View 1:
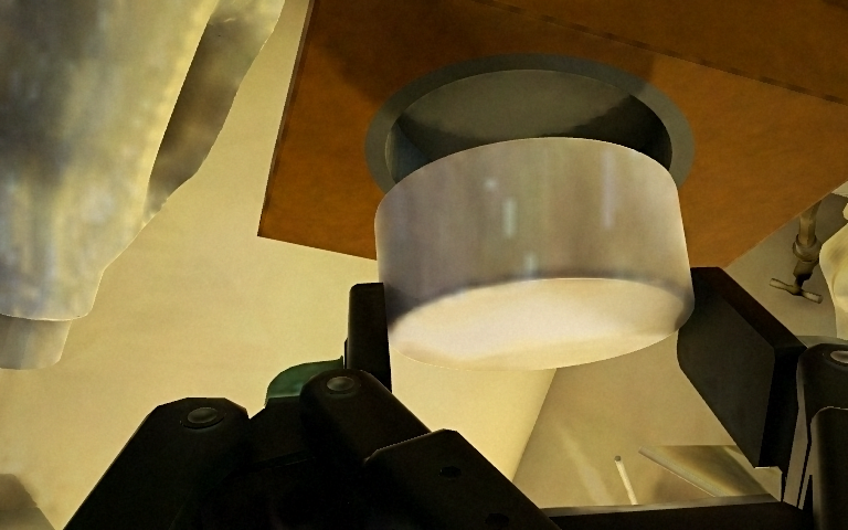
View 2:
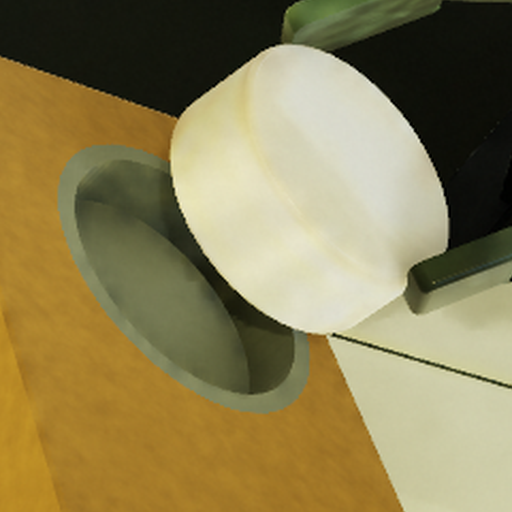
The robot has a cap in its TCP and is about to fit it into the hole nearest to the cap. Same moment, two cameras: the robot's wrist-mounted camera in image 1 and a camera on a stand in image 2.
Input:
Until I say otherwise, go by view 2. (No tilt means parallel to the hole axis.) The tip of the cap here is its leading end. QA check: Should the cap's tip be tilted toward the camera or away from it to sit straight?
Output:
The tip should be tilted 7.7° toward the camera.
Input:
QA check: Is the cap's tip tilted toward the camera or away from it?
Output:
The tip is tilted 7.7° away from the camera.
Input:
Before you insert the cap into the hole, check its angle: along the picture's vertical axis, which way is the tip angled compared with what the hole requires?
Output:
Up
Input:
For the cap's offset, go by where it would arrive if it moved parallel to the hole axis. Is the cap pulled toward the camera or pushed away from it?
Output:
pushed
